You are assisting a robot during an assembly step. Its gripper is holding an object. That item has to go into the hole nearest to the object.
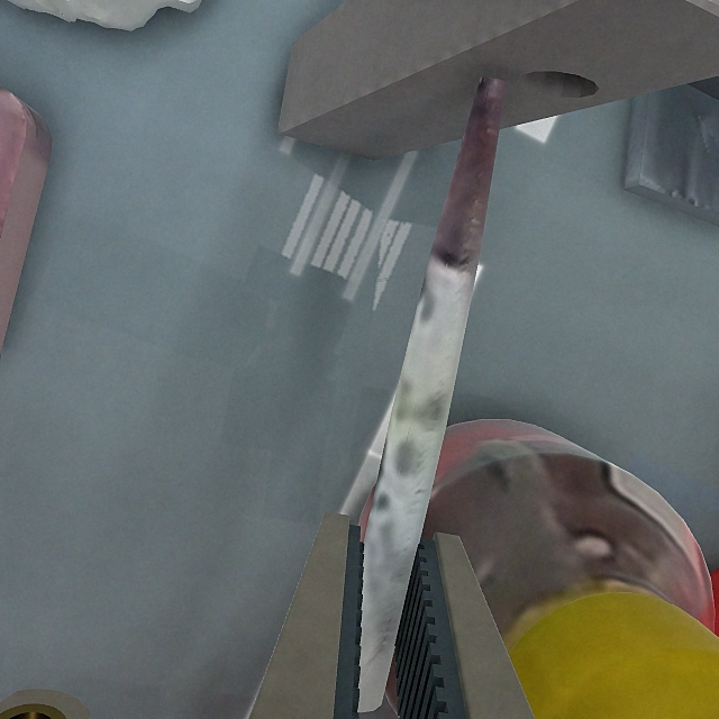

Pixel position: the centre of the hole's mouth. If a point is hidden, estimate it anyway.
(558, 85)
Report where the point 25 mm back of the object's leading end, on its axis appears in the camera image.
(454, 255)
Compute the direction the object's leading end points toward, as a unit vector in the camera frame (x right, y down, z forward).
[0.19, -0.96, -0.22]
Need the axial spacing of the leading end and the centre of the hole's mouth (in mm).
1
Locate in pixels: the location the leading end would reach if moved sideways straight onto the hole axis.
(556, 94)
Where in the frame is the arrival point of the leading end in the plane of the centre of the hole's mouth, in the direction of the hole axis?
(495, 70)
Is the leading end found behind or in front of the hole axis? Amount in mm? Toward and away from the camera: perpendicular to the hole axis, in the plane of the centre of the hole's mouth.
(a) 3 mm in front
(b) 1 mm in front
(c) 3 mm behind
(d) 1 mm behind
a
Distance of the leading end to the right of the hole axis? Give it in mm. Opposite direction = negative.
-9
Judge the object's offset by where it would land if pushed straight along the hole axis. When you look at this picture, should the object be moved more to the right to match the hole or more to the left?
right
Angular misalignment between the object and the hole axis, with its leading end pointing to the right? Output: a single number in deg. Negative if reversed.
+2
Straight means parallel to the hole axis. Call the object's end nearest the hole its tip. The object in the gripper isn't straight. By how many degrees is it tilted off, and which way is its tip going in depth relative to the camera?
8°, tip toward the camera
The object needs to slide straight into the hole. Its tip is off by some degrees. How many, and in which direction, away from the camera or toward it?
8 degrees, toward the camera.
